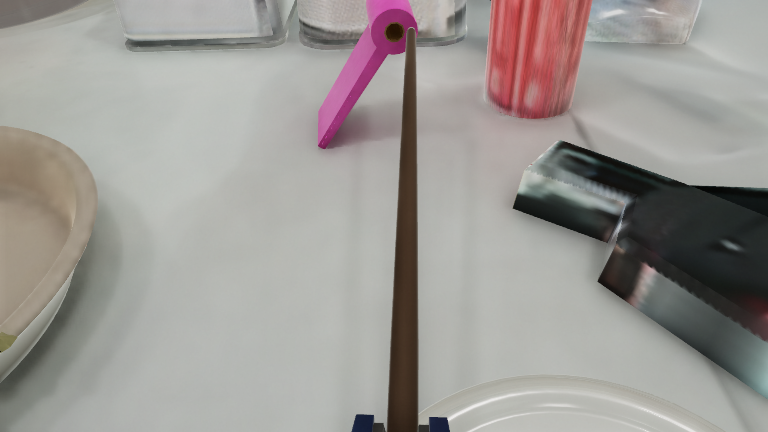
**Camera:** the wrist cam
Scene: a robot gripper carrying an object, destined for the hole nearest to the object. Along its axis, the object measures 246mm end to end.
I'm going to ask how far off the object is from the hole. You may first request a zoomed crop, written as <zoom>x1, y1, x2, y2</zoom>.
<zoom>380, 0, 480, 100</zoom>
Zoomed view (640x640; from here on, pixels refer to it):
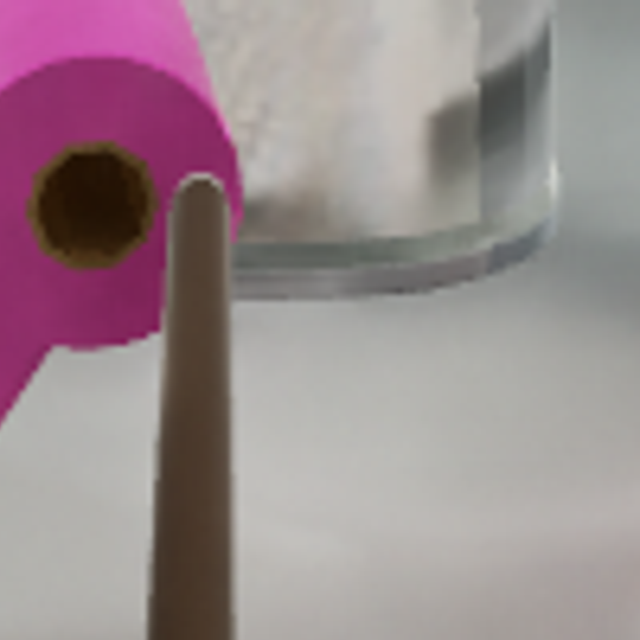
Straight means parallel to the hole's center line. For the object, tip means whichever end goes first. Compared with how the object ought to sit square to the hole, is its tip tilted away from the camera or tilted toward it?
Toward it
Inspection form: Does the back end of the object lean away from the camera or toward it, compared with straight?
The back end leans 7.1° away from the camera.
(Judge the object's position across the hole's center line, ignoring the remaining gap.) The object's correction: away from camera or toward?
Away from the camera.
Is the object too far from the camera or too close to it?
Too close to the camera, by 2 mm.
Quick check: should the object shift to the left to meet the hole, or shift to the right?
It should shift to the left.
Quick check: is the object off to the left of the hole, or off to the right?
It's off to the right.
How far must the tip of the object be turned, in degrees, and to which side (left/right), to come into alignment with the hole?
9.7 degrees, left
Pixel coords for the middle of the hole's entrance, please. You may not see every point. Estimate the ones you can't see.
[92, 206]
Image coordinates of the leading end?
[200, 194]
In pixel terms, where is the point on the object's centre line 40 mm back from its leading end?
[192, 545]
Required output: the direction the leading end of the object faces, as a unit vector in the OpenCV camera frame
[0.04, -0.75, 0.66]
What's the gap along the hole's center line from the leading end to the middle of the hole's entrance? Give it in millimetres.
10 mm
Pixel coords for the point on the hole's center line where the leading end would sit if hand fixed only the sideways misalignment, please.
[107, 262]
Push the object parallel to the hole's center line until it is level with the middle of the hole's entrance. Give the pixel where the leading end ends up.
[182, 139]
